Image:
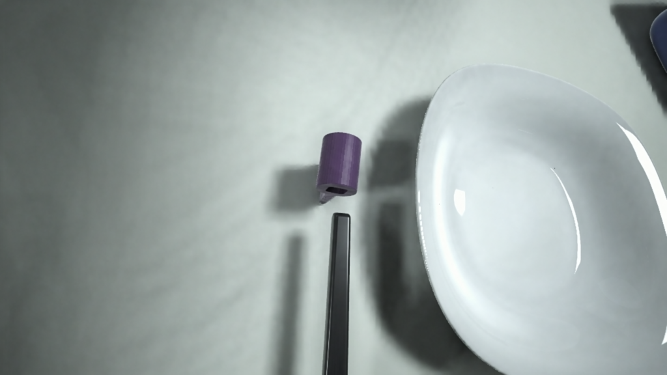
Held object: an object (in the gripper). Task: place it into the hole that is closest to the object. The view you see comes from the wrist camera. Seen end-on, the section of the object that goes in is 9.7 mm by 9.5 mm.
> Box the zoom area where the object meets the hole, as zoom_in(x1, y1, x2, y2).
zoom_in(280, 170, 400, 290)
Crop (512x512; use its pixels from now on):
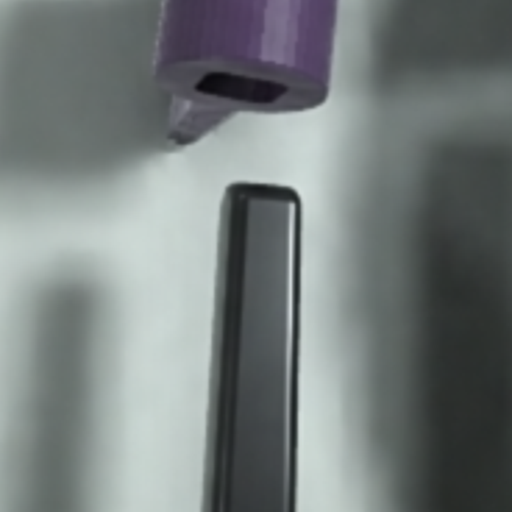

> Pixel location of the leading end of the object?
[261, 184]

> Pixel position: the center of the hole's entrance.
[240, 88]

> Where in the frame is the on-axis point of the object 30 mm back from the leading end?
[249, 434]

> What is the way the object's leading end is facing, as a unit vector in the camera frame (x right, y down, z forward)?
[0.05, -0.96, 0.27]

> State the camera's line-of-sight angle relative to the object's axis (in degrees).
79°

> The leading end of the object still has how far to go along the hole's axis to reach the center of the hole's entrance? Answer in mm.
11.3 mm

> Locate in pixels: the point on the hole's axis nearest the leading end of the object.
[229, 175]

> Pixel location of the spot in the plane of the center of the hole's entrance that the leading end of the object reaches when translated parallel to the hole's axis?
[271, 98]

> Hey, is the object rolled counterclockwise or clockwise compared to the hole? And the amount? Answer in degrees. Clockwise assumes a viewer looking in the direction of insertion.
Counterclockwise, 2°

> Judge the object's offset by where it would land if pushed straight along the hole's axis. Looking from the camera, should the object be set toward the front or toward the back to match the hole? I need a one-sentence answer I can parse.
It should be set toward the front.

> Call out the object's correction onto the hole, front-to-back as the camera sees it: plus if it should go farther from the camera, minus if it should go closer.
-2.9 mm

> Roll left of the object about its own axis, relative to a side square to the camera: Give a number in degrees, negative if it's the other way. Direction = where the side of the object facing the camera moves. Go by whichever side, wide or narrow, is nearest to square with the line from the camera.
-13

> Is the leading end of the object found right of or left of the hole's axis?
Right

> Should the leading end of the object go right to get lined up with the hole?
No

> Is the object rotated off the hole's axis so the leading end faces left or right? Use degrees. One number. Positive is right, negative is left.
-4
